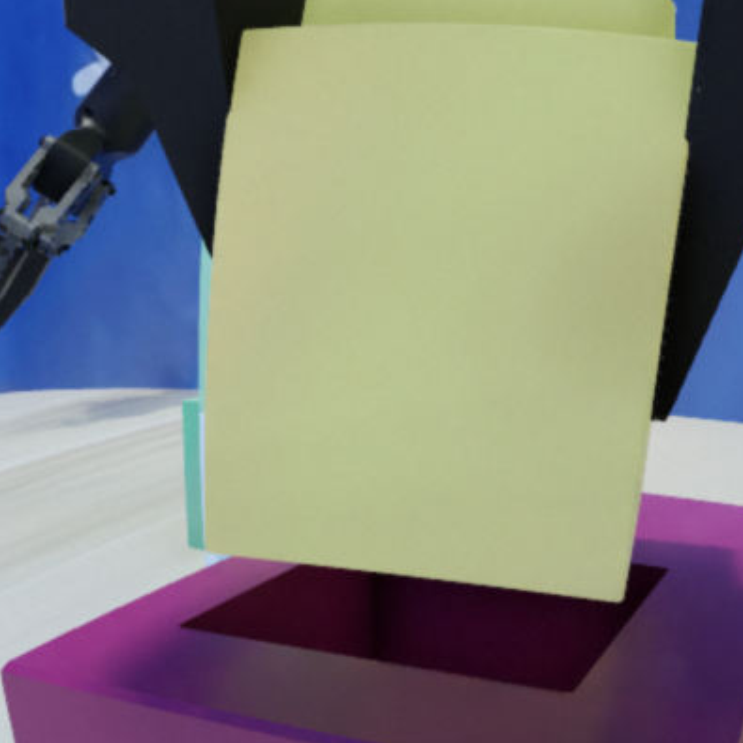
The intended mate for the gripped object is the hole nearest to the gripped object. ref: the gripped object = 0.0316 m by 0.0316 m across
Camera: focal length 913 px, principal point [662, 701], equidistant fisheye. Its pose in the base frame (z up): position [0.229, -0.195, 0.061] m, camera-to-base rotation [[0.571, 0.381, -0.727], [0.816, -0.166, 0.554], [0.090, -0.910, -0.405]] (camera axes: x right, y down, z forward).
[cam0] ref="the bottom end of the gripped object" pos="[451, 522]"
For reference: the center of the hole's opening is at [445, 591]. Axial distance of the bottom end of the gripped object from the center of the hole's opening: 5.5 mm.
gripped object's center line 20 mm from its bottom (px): [473, 289]
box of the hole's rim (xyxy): [175, 530, 669, 694]
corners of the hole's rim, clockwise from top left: [175, 626], [371, 530], [669, 568], [571, 694]
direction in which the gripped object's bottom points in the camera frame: [-0.14, 0.90, 0.42]
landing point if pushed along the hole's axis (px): [450, 583]

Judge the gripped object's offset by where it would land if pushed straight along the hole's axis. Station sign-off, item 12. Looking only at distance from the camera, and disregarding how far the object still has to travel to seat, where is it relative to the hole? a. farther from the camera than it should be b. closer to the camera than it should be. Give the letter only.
a

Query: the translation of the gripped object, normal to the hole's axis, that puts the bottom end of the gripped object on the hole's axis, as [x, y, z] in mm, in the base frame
[2.1, -1.4, 0.0]

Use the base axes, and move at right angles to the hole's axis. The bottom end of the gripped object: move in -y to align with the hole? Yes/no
yes

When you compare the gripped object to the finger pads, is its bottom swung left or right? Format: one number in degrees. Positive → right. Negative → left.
0

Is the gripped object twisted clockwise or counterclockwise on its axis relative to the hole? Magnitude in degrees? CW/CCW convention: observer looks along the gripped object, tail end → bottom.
11° counterclockwise

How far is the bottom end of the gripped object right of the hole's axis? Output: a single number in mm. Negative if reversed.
0.4

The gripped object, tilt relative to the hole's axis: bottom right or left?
left

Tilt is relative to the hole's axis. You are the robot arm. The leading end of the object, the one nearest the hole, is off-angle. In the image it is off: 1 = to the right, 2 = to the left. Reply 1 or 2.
2

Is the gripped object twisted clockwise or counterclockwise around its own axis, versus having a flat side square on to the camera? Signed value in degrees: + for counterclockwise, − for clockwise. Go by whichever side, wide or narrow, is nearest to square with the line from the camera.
-12

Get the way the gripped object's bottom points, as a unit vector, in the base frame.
[-0.04, -0.03, -1.00]

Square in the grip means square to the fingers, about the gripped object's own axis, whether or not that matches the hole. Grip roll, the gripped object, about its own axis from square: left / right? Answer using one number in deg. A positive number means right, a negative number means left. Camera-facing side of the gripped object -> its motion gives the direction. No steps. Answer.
0

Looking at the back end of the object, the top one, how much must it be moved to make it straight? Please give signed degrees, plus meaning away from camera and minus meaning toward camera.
+2°

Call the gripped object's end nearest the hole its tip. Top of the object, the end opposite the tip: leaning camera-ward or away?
Camera-ward
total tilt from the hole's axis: 3°
